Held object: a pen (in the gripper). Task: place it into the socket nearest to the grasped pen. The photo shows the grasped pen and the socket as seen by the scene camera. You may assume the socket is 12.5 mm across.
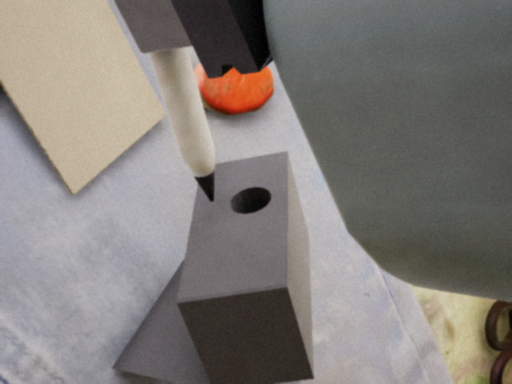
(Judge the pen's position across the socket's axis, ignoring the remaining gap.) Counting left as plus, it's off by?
10.9 mm

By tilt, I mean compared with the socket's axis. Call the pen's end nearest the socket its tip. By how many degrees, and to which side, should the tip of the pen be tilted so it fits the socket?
2.1° to the right

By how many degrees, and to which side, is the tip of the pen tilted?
2.1° to the left

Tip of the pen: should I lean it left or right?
Right.

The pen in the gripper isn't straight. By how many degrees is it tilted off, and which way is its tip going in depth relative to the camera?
2.5°, tip away from the camera

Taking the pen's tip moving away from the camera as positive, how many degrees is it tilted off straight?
2.5°
